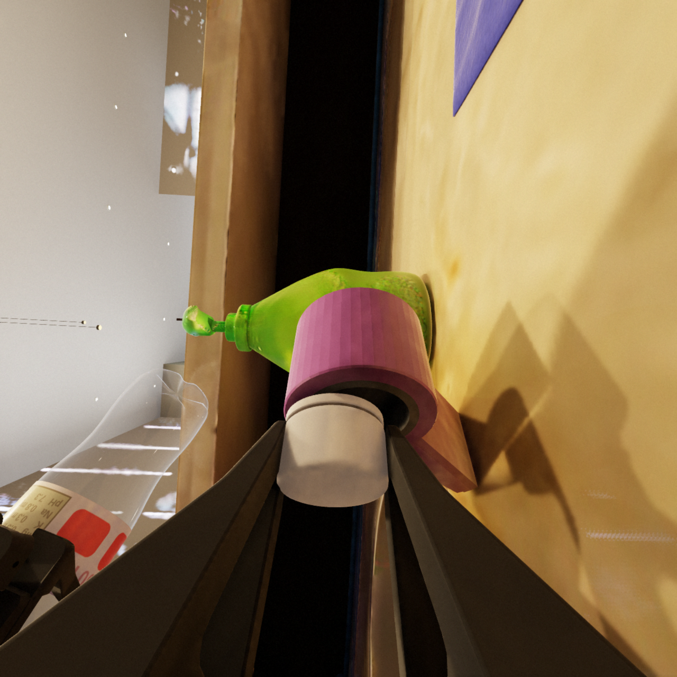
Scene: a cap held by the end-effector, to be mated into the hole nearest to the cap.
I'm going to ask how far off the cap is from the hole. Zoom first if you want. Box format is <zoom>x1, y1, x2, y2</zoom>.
<zoom>210, 310, 460, 560</zoom>
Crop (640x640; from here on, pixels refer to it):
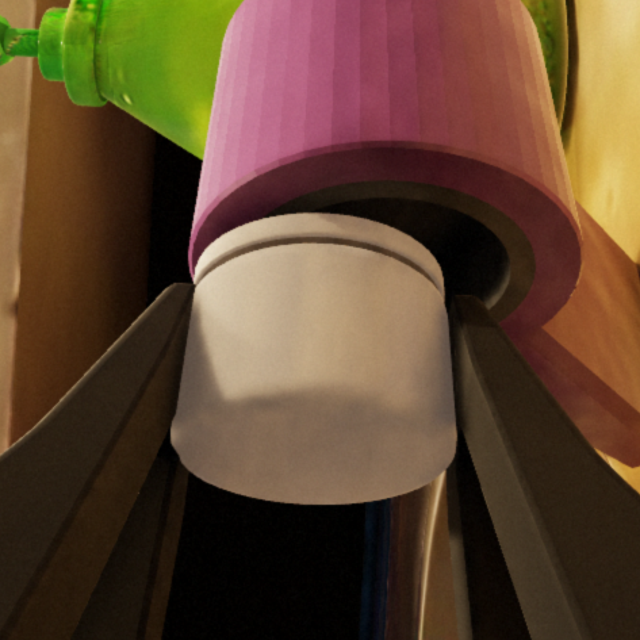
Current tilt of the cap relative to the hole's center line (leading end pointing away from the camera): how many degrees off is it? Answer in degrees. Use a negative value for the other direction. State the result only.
-3.0
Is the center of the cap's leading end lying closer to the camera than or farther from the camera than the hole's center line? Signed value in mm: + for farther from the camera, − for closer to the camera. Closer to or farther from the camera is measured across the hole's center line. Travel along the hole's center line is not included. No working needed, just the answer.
-2
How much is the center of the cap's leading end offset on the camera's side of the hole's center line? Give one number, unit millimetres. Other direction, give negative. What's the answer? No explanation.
2
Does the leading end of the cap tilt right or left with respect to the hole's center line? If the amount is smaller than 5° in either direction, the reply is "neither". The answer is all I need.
neither
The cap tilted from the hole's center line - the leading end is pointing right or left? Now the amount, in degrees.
0.1° left
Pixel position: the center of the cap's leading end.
(318, 282)
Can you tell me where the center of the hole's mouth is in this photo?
(384, 276)
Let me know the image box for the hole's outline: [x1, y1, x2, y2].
[260, 197, 509, 341]
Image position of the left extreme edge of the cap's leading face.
(195, 281)
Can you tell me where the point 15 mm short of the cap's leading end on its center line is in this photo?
(315, 401)
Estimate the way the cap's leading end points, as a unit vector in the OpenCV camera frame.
[0.02, -0.72, 0.69]
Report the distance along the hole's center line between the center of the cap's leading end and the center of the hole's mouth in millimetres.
2 mm
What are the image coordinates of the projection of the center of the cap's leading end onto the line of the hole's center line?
(384, 292)
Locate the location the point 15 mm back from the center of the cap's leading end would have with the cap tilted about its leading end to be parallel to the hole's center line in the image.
(314, 397)
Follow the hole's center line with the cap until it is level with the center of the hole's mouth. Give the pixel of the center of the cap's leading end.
(319, 266)
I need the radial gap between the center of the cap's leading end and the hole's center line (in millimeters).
8
